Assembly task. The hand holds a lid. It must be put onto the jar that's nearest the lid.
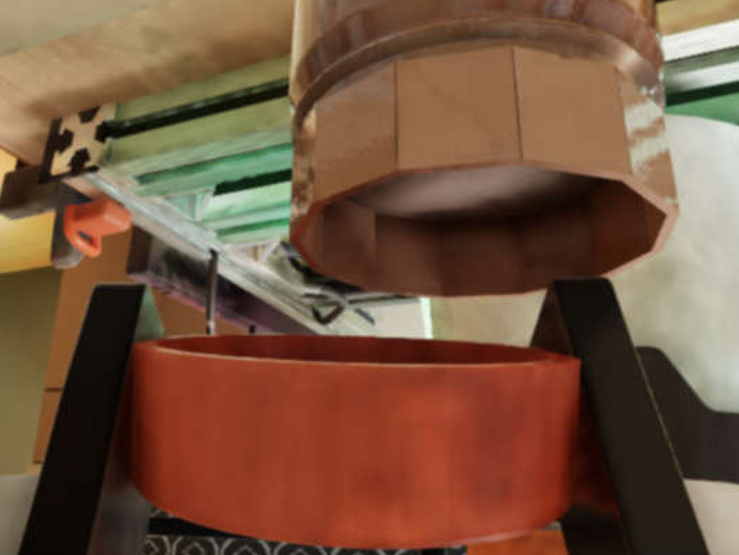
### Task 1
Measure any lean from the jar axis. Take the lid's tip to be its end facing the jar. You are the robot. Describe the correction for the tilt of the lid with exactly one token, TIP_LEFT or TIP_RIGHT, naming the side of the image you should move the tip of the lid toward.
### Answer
TIP_LEFT
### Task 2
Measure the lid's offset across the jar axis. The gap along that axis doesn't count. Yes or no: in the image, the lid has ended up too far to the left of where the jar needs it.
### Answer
Yes
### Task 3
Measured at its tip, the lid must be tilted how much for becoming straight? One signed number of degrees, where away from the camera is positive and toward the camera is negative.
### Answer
+17°
